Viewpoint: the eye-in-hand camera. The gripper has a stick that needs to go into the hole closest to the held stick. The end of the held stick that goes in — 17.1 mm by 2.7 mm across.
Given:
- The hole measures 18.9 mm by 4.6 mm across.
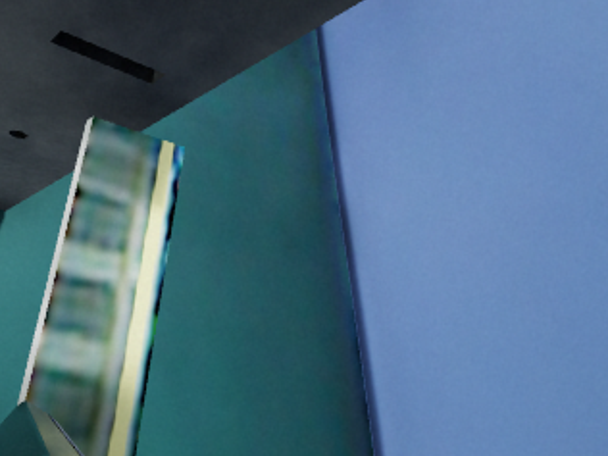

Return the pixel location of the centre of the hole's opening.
[108, 58]
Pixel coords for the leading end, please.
[136, 133]
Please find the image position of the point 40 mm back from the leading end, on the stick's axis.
[83, 405]
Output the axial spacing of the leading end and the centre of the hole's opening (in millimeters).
8.3 mm
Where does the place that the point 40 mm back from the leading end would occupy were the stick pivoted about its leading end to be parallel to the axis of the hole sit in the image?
[88, 406]
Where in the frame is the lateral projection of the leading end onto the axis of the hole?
[98, 104]
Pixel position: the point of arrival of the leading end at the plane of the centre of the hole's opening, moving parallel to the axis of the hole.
[144, 89]
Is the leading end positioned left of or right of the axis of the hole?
right
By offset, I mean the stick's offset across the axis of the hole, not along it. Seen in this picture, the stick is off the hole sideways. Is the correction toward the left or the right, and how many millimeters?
Toward the left, 6.8 mm
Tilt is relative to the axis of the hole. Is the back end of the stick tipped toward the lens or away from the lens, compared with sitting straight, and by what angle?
Away from the lens, 2.9°
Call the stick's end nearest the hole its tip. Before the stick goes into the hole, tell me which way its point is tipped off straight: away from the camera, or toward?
Toward
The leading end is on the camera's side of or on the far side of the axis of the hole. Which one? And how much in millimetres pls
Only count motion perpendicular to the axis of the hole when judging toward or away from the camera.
far side, 8.3 mm
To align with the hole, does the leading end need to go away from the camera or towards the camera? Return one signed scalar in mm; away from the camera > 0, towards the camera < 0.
-8.3
